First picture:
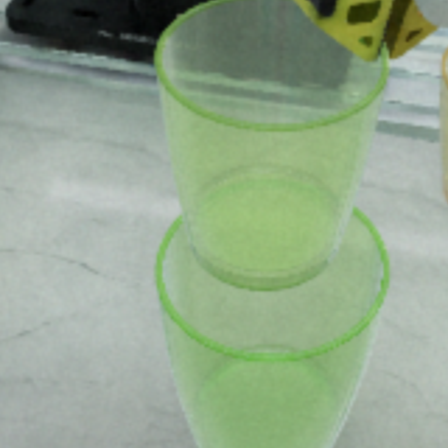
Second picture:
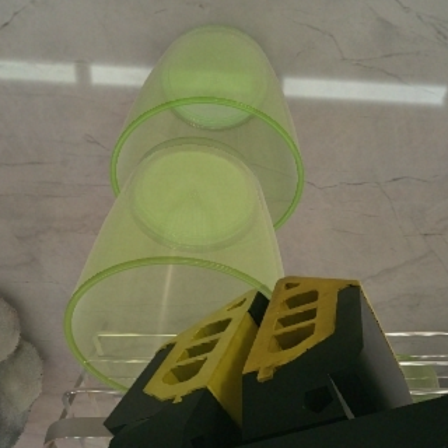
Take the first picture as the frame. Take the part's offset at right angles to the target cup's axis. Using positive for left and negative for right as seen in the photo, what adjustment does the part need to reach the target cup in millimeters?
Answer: -3.6 mm
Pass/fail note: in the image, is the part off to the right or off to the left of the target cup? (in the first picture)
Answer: Off to the left
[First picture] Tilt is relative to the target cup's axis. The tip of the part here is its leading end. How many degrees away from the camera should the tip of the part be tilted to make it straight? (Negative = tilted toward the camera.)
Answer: 2°
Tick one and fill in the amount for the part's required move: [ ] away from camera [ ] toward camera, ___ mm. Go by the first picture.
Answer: Toward camera, 4.1 mm
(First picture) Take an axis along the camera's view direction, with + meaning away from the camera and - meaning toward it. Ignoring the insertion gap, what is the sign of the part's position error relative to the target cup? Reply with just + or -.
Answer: +
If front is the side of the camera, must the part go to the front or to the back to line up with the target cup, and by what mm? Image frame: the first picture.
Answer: To the front, 4.1 mm.
